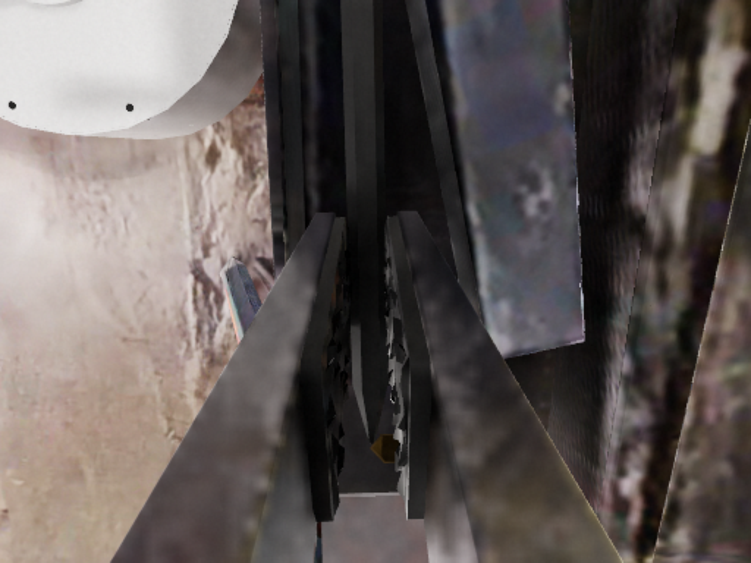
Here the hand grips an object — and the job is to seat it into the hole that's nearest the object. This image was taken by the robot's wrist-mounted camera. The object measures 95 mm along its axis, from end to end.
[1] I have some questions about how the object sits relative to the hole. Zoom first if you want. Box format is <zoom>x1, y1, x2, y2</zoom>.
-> <zoom>220, 320, 440, 540</zoom>
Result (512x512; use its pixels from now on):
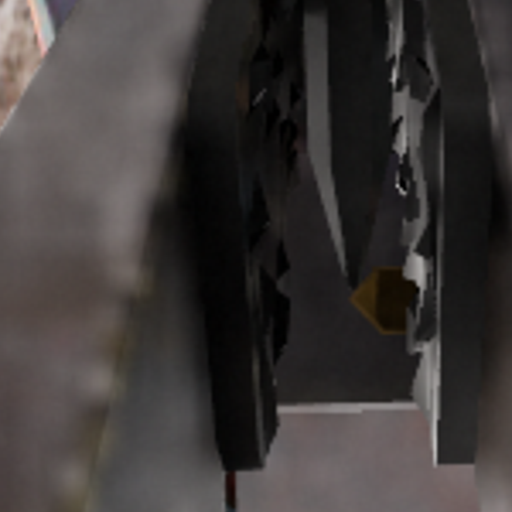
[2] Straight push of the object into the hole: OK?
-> Not yet. Tilt the object's back end 3° right and 6° towards the camera, pivoting on its leading end. Move the object 5.2 mm right and 3.1 mm away from the camera. Then slide it straight in.
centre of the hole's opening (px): [406, 298]
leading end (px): [353, 287]
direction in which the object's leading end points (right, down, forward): [0.02, 0.98, 0.18]
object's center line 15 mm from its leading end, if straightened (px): [356, 147]
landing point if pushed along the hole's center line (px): [352, 316]
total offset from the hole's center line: 6.1 mm
